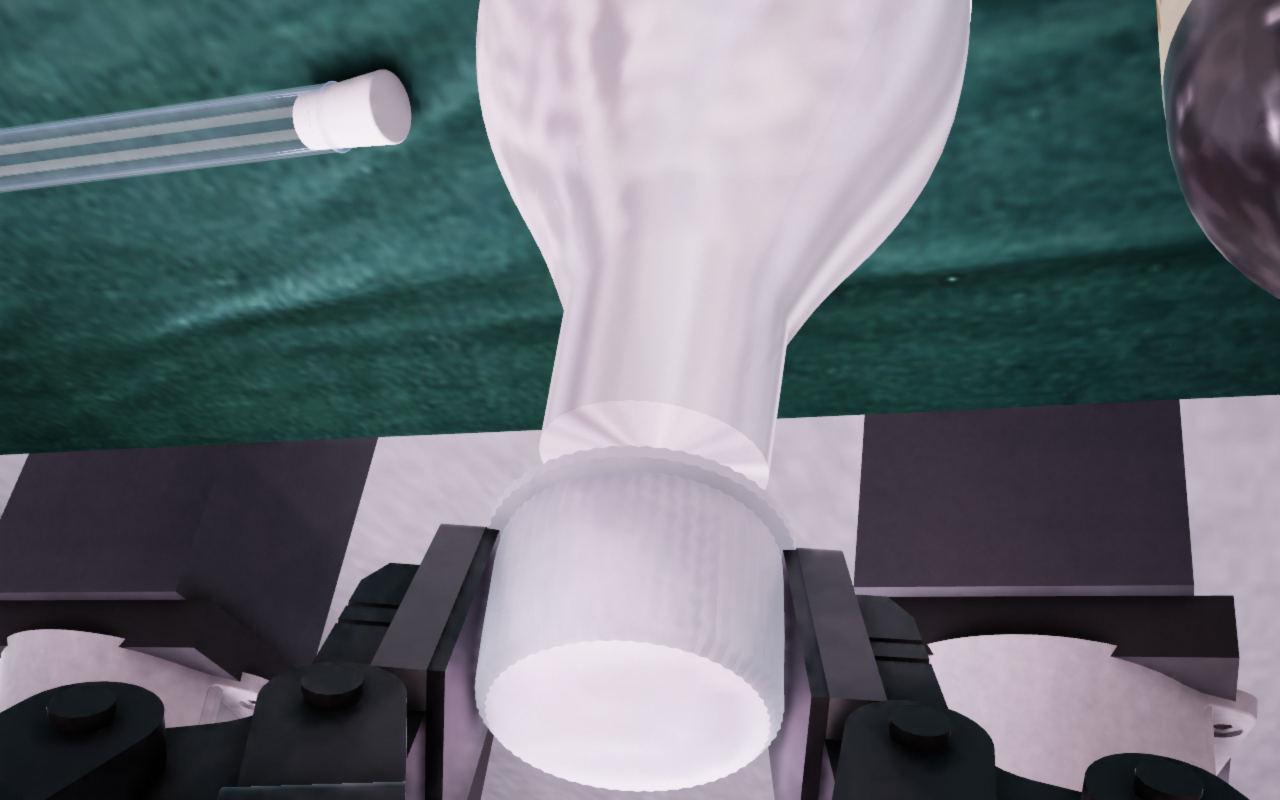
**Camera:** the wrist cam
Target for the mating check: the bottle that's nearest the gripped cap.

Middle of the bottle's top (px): (653,466)
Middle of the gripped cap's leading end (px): (641,548)
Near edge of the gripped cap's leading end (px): (655,446)
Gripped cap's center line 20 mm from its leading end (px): (628,704)
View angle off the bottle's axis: 61°
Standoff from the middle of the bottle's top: 8.0 mm
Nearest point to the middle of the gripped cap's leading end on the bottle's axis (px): (643,529)
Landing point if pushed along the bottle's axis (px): (651,486)
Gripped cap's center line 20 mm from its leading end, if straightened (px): (614,719)
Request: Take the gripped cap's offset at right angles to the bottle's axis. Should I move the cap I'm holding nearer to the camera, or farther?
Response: I should move it nearer.
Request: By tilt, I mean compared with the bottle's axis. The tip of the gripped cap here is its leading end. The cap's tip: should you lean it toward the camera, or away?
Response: toward
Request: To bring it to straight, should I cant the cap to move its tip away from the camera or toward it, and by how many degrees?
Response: Tip toward the camera, 12°
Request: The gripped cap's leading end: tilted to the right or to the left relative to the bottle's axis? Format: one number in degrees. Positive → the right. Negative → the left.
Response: -3
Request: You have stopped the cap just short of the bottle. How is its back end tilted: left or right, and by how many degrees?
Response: Right, 3°
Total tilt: 12°
